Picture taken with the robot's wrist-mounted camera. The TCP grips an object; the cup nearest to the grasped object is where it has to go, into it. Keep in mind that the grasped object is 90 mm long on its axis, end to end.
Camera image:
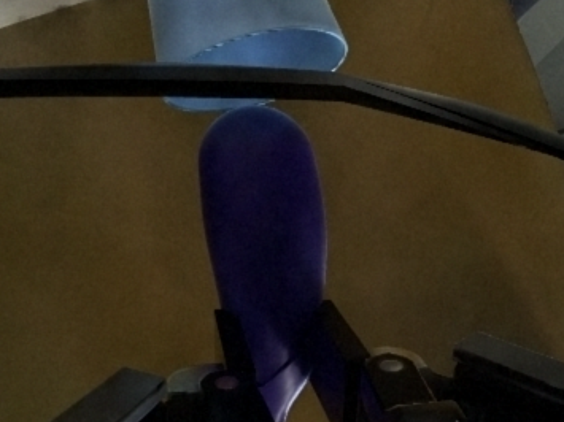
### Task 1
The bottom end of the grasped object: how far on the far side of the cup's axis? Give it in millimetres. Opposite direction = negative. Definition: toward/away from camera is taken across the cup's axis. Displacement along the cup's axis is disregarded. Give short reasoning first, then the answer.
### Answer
Leading end at (247, 105), cup at (255, 74)
Gap along the axis ≈ 5.0 mm
Pushed straight in, it lands at (242, 88)
Its miss has a component of 10.5 px to the far side
Scale that way ≈ 1.38 px/mm
Offset = 10.5 / 1.38 = 7.6 mm
Answer: 7.6
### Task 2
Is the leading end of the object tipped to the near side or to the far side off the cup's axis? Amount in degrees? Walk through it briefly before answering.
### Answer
If it were straight, the object would be seen about 71° from end-on
It's seen about 81° from end-on
Its tail end leans 81 - 71 = 10° to the far side, so its leading end points to the near side
Answer: 10 degrees to the near side
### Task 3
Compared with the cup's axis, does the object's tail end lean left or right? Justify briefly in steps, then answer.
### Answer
Leading end at (247, 105)
50 mm back along its center line: (271, 297)
If it were straight, that would be at (295, 294)
The difference has a component of 25.3 px left
At about 3.97 px/mm, that's 25.3 / 3.97 = 6.4 mm
Its tail end leans asin(6.4 / 50) = 7° that way, so its leading end points right
Answer: Left
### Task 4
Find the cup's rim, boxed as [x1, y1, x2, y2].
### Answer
[165, 30, 344, 110]
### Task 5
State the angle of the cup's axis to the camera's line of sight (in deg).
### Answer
69
